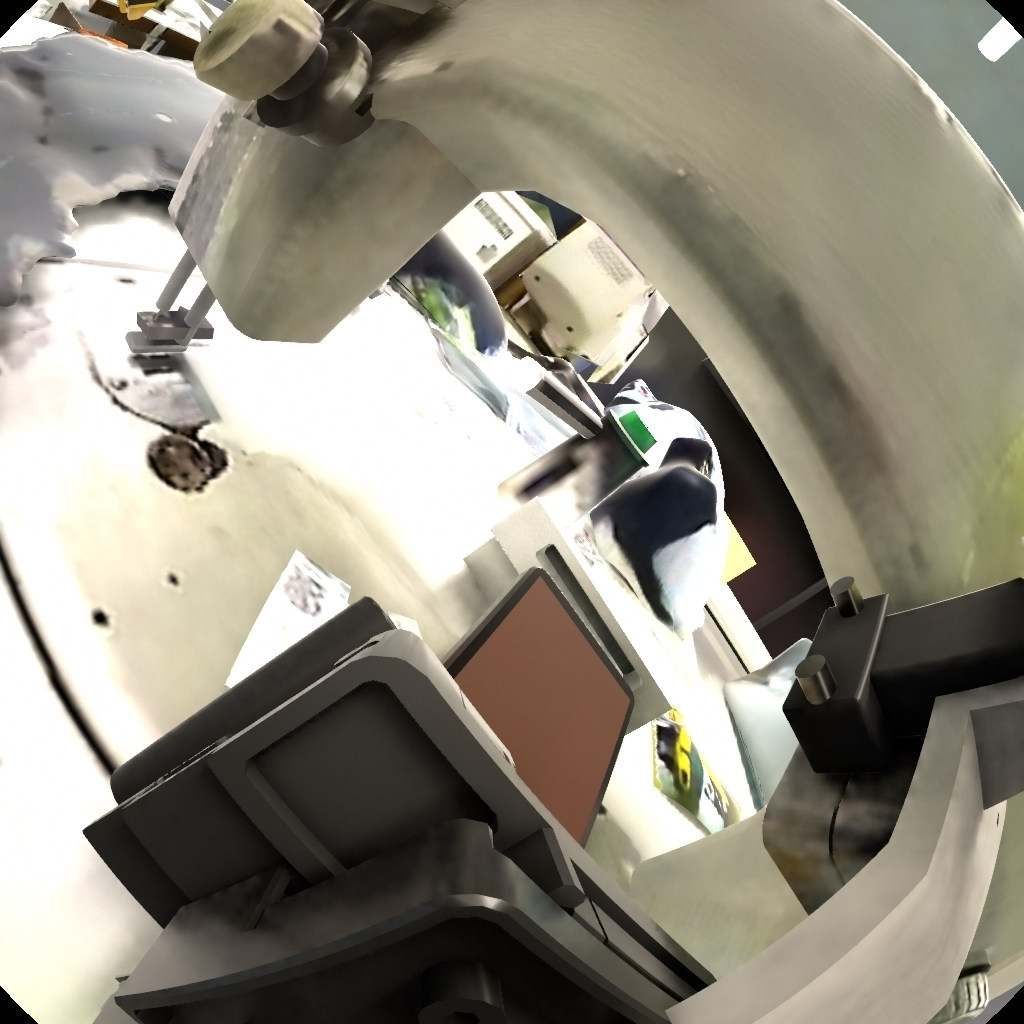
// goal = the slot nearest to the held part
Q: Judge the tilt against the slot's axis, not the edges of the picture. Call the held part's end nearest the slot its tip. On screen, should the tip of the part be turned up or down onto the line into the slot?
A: down
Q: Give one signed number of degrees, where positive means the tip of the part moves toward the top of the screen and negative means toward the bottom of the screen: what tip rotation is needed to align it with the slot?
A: -19
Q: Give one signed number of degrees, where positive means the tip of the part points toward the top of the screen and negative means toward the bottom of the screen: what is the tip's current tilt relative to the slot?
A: 19
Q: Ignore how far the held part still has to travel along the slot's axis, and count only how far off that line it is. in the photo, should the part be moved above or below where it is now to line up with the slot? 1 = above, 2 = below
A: 1
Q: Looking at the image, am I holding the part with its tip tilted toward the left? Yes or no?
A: No
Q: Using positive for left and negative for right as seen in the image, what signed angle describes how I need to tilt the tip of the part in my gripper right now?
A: 12°
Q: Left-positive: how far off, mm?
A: 2 mm
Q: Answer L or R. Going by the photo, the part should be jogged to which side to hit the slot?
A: R
